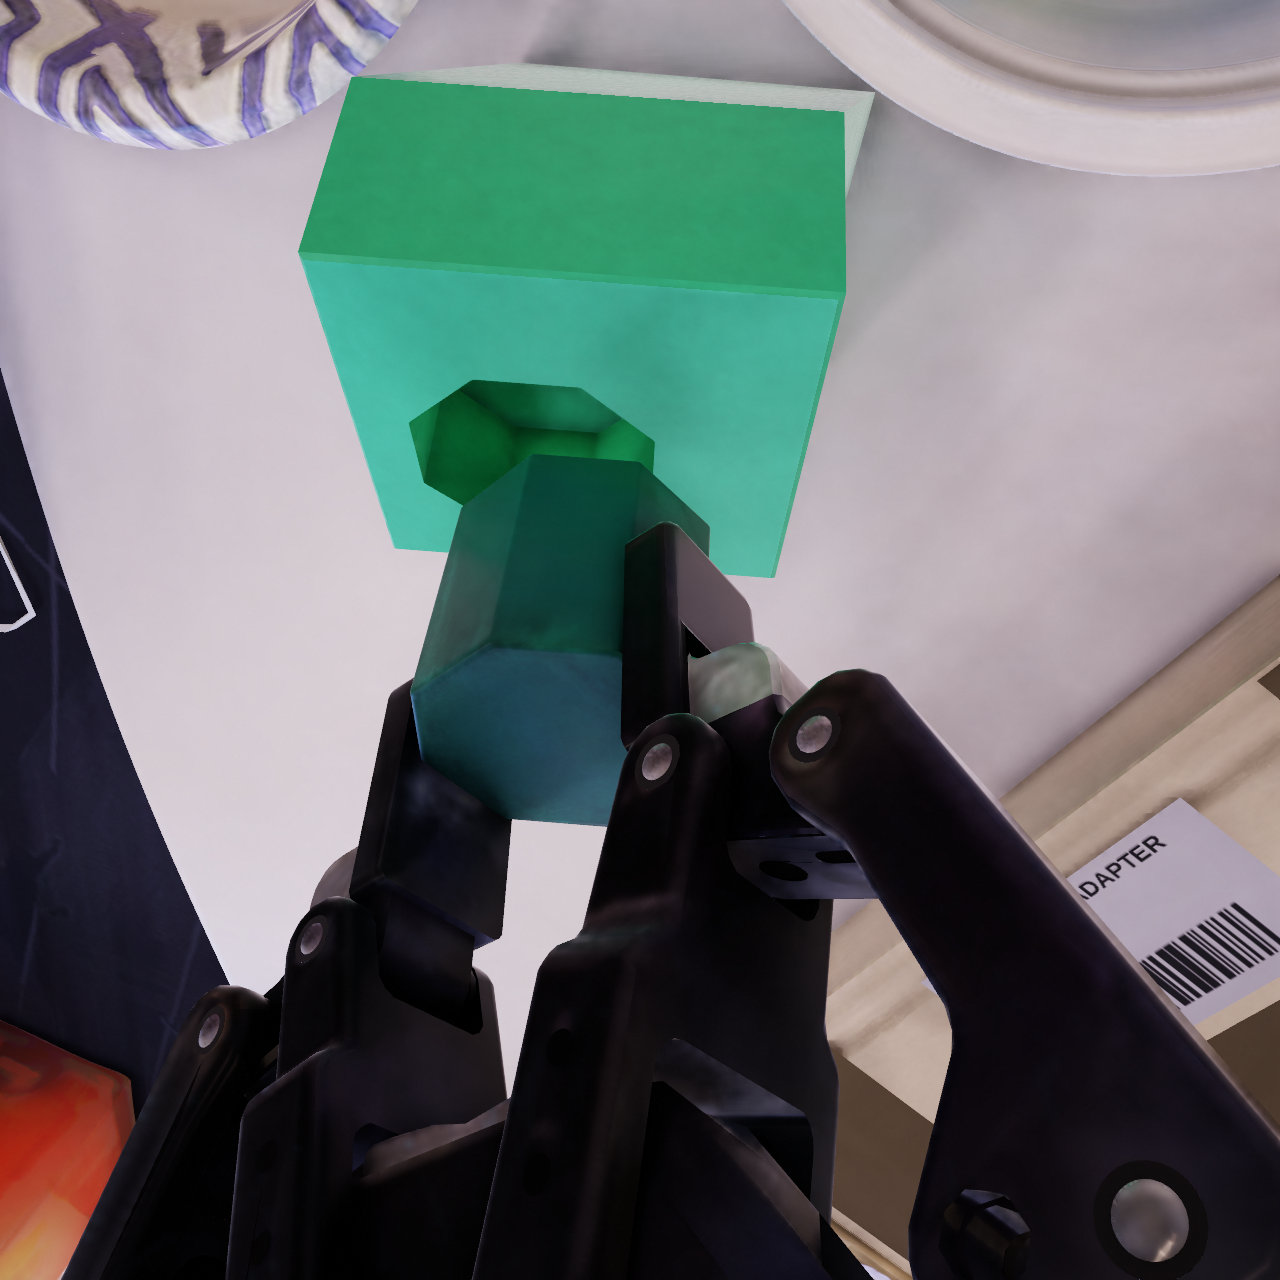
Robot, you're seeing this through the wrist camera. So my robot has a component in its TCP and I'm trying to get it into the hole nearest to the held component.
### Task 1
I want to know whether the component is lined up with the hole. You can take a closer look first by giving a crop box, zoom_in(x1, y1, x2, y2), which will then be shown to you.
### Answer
zoom_in(240, 250, 1000, 1010)
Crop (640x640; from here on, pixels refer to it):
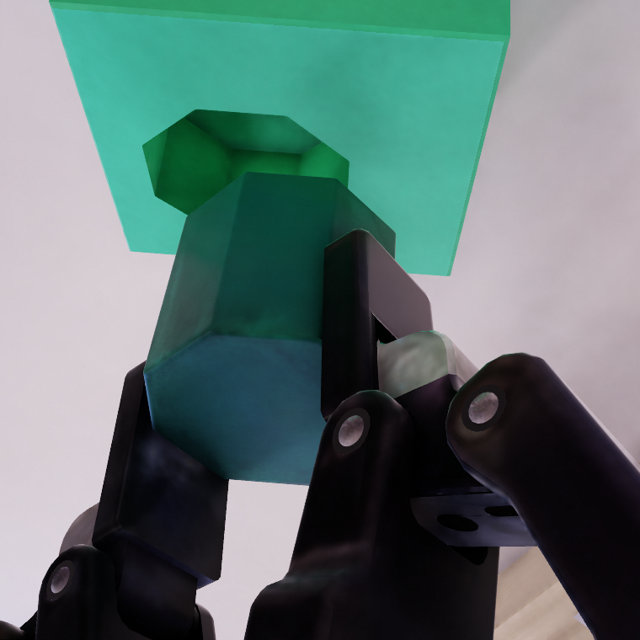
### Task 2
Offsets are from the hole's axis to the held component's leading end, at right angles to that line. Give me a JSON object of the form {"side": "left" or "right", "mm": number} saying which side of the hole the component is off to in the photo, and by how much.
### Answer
{"side": "right", "mm": 10.3}
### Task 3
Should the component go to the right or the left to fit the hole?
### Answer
It should go to the left.
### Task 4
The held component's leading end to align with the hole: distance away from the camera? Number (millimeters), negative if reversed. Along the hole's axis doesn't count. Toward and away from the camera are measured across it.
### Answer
3.8
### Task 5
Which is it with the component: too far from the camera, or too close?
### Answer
Too close to the camera, 3.8 mm.
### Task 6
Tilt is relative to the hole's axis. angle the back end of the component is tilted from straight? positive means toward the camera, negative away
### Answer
+16°
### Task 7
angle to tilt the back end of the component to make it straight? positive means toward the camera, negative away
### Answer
-16°
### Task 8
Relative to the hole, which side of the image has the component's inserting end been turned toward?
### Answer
Right
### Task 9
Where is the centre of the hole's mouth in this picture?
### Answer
(248, 179)
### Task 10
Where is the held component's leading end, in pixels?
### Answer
(290, 255)
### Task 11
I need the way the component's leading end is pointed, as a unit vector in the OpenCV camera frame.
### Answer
[0.07, -0.72, 0.69]
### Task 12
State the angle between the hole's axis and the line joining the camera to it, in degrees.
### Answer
54 degrees
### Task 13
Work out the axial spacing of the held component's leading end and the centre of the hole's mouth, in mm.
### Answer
18.9 mm
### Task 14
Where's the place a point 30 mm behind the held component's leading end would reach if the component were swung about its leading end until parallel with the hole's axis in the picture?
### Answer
(273, 400)
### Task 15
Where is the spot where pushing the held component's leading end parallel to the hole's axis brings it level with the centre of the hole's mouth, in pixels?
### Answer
(300, 175)
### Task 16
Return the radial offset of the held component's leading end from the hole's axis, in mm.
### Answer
11.0 mm
